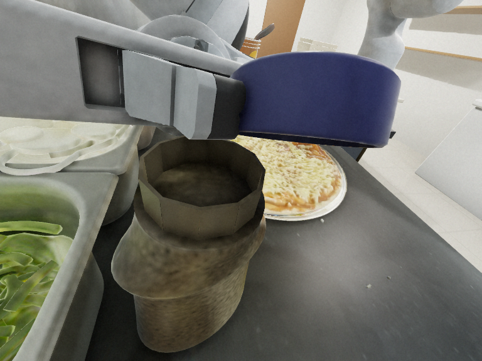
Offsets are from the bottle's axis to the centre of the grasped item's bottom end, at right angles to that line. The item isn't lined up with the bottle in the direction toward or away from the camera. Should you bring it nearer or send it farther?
Nearer
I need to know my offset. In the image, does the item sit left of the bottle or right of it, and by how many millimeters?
Right of it, 33.2 mm
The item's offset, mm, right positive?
33.2 mm
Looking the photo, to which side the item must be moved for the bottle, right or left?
Left
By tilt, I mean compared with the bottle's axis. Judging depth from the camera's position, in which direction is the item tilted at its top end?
Away from the camera's position
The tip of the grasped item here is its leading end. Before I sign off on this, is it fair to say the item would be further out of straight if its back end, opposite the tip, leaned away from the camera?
Yes
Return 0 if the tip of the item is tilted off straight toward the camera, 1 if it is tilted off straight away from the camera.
0
